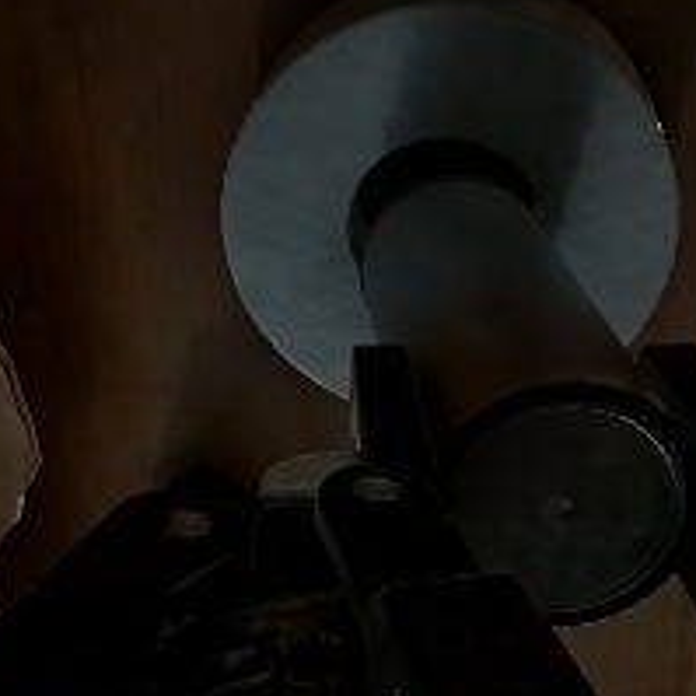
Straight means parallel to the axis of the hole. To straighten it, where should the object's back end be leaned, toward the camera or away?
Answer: It should be leaned away from the camera.
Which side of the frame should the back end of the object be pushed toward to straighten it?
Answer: Left
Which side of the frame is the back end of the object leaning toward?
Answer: Right
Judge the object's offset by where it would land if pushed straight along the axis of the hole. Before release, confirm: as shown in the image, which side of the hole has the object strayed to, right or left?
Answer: Right
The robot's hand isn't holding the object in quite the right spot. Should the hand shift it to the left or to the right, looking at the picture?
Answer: It should shift it to the left.
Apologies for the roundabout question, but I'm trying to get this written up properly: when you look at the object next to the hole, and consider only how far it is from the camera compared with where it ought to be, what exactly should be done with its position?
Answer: Move it closer to the camera
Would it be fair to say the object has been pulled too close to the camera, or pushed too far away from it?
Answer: pushed
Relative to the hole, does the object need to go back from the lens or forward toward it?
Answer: Forward toward the lens, 4 mm.
